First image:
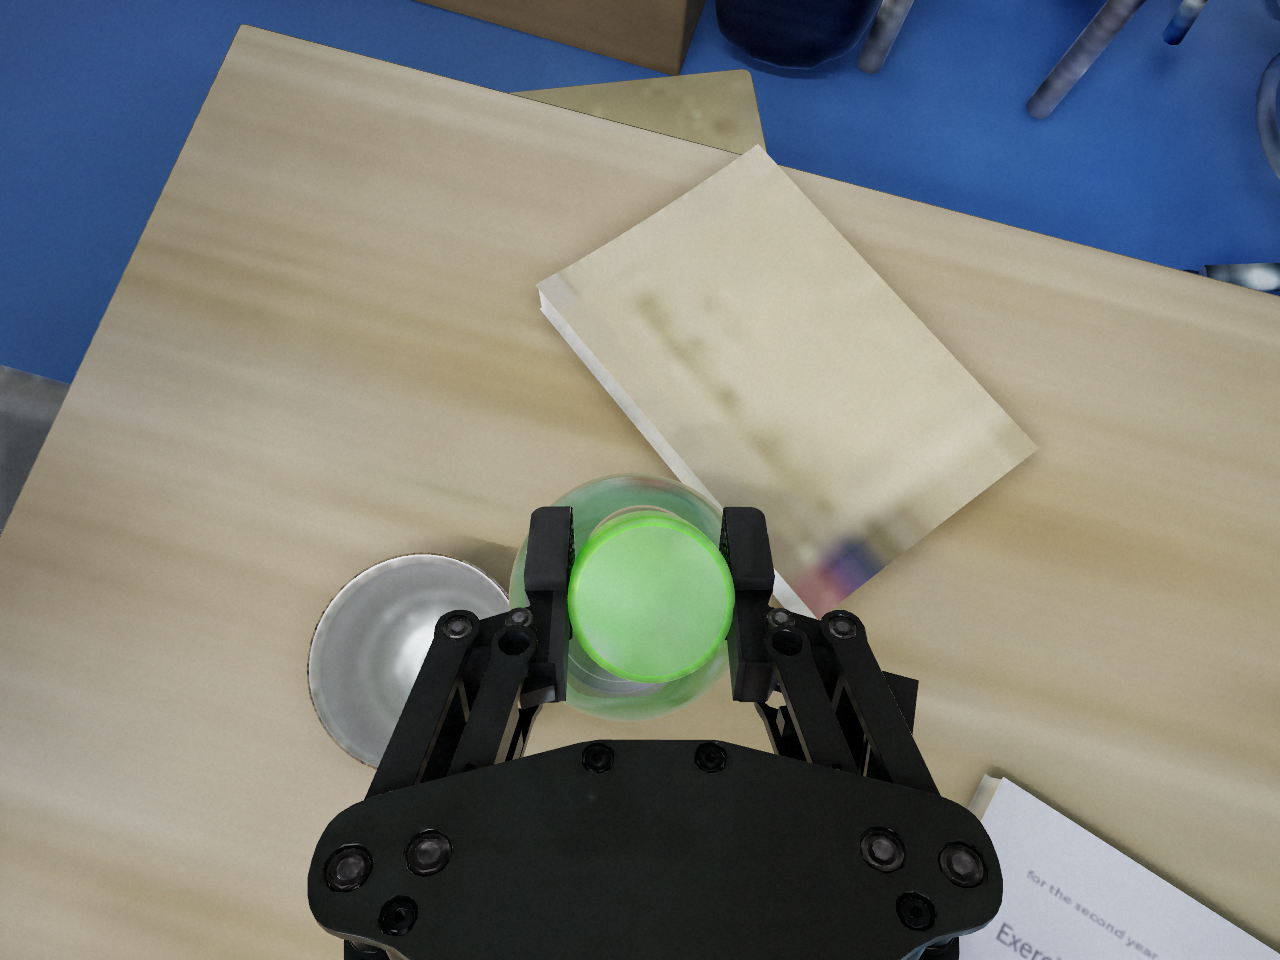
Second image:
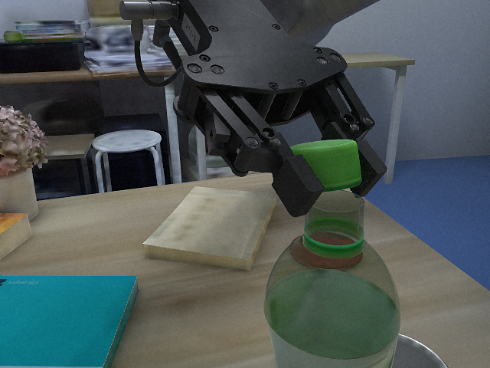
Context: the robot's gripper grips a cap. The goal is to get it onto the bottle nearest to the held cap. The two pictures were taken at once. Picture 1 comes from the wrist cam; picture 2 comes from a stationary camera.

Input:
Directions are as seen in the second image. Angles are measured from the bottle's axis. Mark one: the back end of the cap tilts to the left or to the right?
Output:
left
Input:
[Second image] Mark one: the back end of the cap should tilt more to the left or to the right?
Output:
right
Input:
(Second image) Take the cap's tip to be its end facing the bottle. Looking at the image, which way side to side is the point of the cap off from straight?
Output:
Right
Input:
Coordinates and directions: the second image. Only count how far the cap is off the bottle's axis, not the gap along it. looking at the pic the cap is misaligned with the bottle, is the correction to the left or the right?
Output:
to the right
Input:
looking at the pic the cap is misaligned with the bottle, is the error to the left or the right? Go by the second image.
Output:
to the left
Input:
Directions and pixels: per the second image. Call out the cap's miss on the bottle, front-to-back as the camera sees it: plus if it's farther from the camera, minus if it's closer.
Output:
+3.5 mm
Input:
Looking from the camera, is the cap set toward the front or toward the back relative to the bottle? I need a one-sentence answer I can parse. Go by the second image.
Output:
It is set toward the back.
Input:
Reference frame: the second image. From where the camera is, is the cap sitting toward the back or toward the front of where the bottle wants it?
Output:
back
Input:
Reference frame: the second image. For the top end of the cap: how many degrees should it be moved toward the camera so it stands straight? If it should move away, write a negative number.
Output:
+11°
